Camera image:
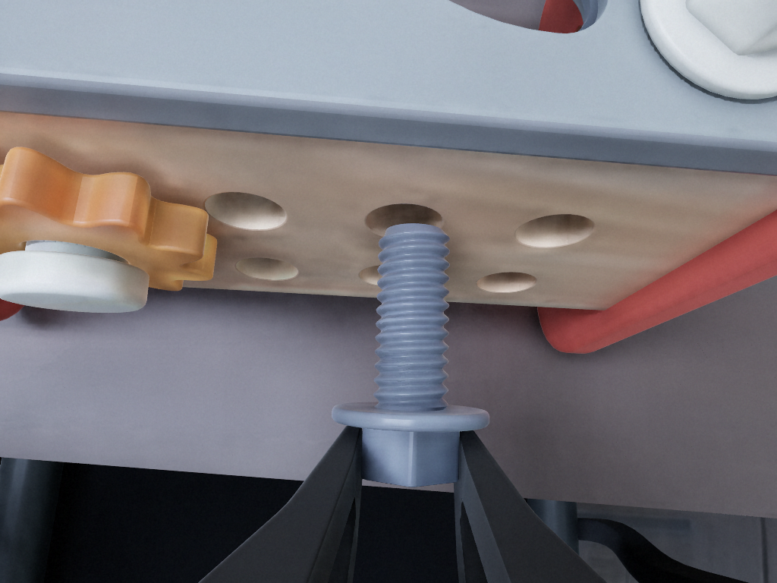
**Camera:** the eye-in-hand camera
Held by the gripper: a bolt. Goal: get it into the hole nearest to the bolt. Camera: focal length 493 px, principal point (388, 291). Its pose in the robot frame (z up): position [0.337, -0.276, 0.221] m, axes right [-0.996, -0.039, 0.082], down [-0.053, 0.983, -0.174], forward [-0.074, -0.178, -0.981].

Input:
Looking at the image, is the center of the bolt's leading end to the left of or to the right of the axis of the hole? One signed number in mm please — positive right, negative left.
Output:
3
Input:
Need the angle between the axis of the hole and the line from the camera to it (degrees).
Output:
63
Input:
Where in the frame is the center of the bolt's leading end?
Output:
(416, 231)
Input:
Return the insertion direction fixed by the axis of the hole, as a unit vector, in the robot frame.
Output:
[0.00, -0.99, -0.16]
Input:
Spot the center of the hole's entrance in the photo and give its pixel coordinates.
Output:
(404, 222)
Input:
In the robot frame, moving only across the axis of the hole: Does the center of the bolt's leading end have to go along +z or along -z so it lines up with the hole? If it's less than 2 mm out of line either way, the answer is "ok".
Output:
ok
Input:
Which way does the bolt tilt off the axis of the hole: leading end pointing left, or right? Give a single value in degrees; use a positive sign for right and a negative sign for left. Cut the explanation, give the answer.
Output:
1
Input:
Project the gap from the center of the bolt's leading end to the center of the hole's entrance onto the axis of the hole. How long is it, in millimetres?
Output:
2 mm
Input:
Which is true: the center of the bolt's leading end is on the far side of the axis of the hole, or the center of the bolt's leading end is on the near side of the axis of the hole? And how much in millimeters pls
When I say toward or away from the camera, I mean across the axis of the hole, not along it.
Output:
0 mm
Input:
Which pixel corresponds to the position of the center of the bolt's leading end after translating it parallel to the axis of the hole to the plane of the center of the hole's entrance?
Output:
(416, 222)
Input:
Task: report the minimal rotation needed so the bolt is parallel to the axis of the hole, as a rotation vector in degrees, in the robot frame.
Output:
[11, 0, -1]
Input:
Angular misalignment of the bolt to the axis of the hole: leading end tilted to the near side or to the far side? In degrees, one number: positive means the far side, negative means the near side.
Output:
-11
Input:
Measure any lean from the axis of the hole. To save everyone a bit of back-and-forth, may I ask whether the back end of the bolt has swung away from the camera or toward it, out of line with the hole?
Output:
Away
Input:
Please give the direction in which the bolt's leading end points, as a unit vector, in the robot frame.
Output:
[0.01, -1.00, 0.03]
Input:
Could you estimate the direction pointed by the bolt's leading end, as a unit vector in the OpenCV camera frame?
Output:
[0.03, -0.99, 0.15]
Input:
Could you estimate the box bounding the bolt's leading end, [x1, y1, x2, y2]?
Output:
[384, 221, 448, 239]
